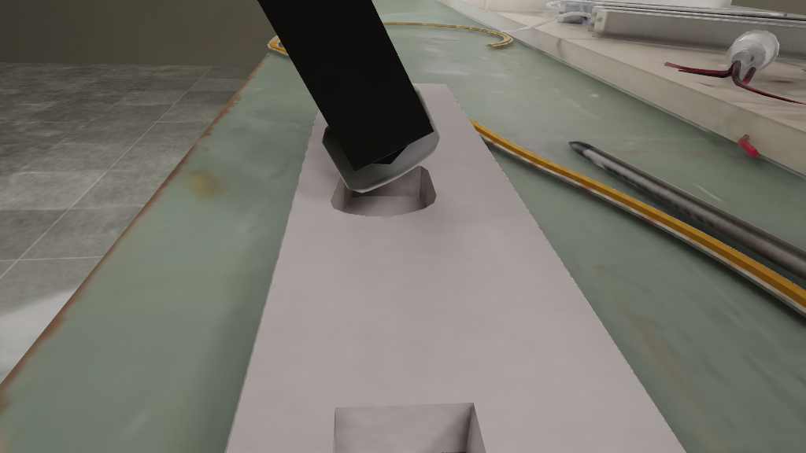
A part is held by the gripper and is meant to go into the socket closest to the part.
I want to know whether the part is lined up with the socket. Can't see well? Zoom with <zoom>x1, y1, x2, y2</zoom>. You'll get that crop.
<zoom>230, 60, 490, 320</zoom>
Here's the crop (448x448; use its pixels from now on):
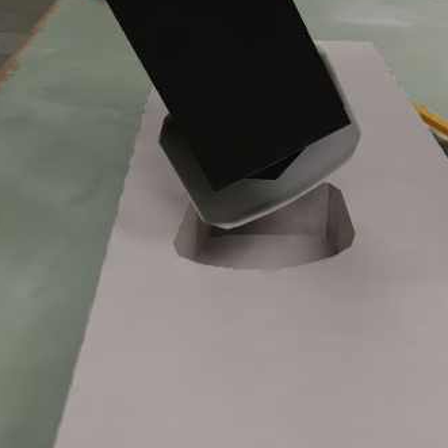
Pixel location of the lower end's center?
[287, 181]
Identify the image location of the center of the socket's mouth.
[264, 219]
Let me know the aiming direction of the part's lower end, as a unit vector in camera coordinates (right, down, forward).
[0.46, 0.83, 0.31]
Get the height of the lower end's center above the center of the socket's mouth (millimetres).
6.4 mm
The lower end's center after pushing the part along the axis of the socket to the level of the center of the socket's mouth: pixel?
[286, 226]
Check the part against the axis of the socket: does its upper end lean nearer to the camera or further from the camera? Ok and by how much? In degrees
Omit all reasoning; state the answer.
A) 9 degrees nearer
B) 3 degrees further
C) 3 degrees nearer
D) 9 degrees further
D
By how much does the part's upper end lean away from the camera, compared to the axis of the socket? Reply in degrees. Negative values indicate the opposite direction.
9
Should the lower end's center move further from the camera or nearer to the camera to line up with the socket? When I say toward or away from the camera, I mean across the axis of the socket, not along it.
Further
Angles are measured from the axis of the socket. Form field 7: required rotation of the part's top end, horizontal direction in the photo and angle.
Right, 29°
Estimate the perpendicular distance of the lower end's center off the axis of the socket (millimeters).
3.6 mm
